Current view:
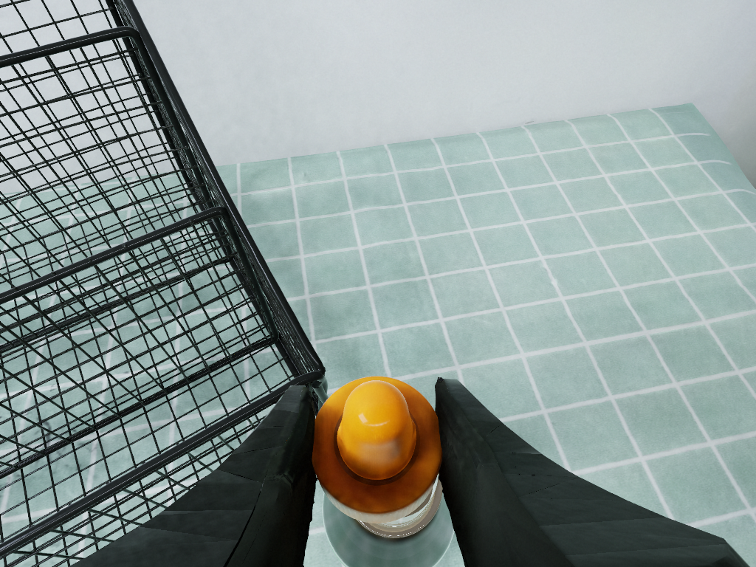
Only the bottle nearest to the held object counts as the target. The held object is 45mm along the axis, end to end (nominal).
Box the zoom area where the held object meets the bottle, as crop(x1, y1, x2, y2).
crop(240, 320, 480, 560)
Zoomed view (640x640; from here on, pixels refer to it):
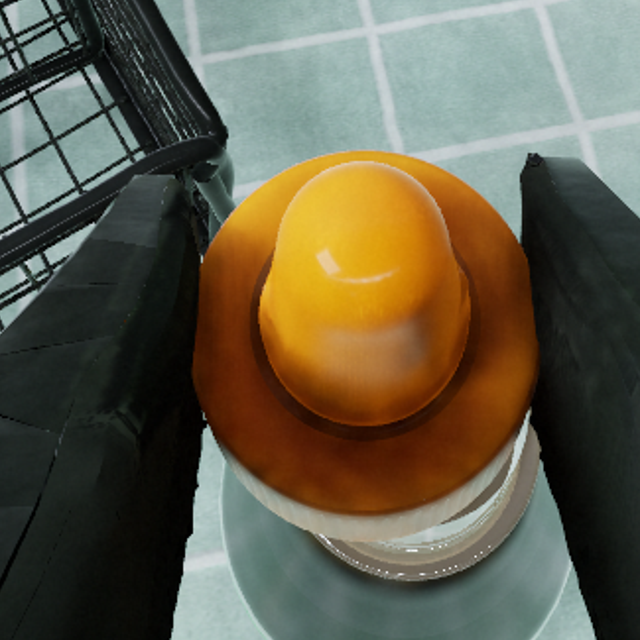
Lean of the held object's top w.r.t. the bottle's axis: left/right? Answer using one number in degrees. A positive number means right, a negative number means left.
0
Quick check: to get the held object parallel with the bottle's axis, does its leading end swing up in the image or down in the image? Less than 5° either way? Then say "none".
none
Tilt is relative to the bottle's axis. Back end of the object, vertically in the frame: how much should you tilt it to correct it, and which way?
3°, up
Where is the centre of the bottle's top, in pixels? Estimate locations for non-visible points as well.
[410, 425]
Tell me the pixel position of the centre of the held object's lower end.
[366, 358]
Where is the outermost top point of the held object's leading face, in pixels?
[366, 197]
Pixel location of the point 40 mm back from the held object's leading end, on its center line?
[363, 245]
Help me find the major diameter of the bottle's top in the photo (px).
233 px
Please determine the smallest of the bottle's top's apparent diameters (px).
216 px
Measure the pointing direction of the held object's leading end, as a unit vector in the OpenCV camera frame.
[0.00, 0.51, 0.86]
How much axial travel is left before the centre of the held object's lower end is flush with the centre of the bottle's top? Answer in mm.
Unclear when looking along the axis: probably 26 to 43 mm. A look from the side would help.
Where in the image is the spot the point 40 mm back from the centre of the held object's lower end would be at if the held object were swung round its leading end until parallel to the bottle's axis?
[367, 216]
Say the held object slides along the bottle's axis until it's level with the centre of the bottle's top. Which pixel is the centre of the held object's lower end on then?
[365, 428]
